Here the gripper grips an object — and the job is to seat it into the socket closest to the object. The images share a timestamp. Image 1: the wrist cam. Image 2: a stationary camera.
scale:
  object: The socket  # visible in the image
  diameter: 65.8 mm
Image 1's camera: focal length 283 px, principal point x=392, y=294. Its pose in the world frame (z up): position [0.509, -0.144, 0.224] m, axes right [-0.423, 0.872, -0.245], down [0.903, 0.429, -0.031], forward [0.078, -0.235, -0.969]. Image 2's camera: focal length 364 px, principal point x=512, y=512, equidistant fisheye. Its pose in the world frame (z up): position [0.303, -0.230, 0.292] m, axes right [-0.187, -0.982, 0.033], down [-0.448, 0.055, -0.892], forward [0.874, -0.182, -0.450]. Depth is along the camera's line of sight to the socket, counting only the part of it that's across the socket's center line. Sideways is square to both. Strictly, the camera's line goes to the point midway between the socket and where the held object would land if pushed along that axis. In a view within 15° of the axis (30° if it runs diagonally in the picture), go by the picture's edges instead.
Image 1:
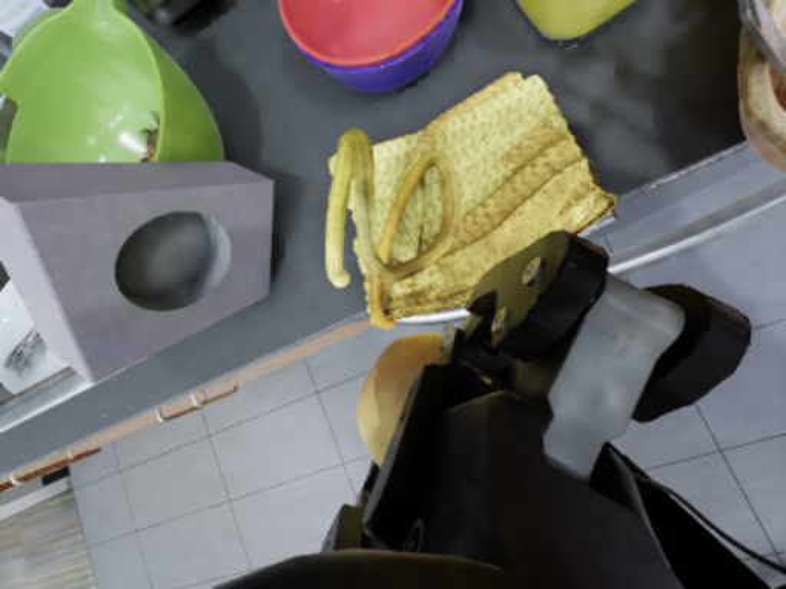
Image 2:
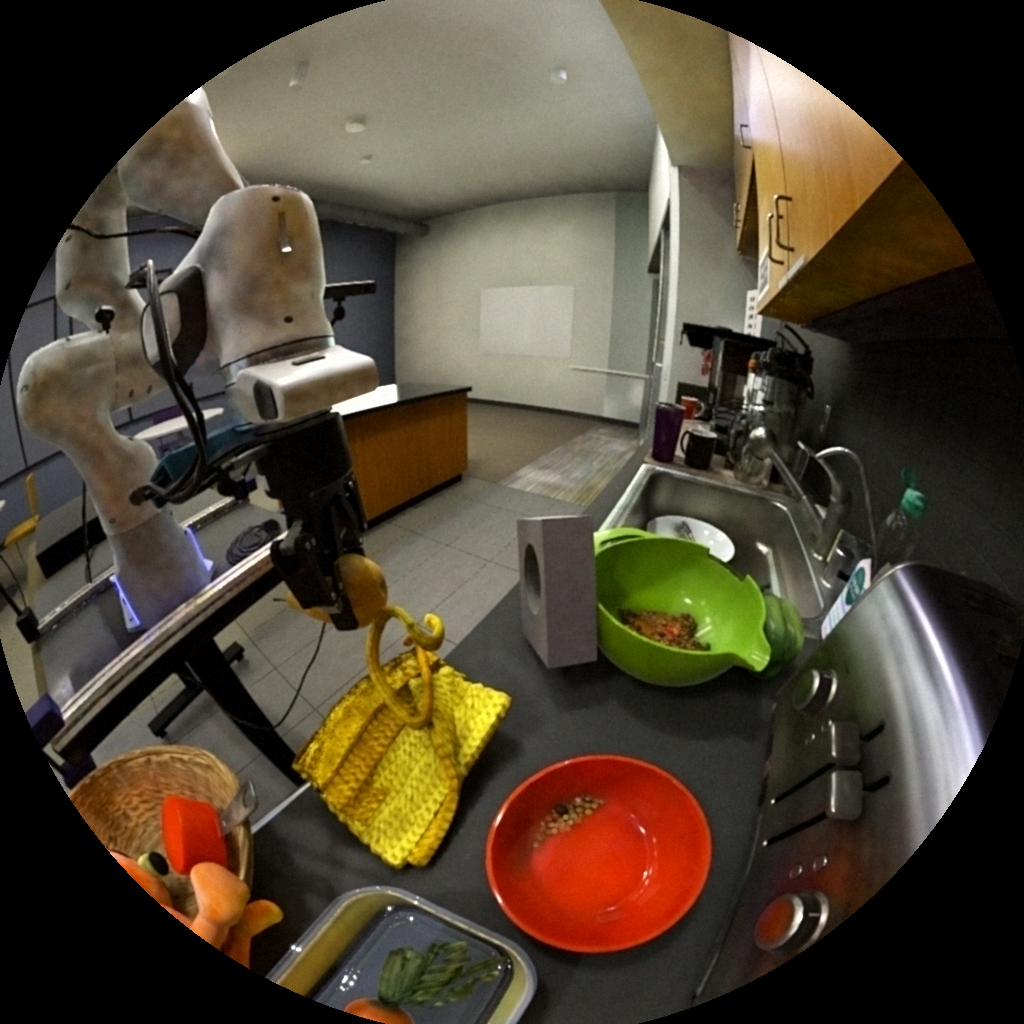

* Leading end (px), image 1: x=369, y=373
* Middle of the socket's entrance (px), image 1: x=182, y=263
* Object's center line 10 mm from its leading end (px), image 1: x=388, y=383
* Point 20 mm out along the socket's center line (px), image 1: x=206, y=277
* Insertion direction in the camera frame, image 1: [-0.87, -0.43, 0.23]
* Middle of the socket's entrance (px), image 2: x=531, y=578
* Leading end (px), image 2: x=383, y=587
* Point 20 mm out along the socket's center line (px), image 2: x=510, y=580
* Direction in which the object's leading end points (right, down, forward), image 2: [0.98, -0.17, 0.09]
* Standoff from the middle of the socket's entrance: 134 mm
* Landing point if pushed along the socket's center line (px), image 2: x=532, y=577
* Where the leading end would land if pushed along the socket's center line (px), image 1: x=178, y=260
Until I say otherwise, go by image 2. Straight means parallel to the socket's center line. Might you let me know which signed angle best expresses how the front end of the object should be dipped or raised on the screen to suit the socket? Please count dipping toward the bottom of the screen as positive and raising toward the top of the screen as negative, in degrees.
+6°
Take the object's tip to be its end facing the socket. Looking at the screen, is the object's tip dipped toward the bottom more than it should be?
No
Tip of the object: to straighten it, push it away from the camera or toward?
Away
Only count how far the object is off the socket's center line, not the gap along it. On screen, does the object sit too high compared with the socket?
Yes
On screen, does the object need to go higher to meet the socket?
No
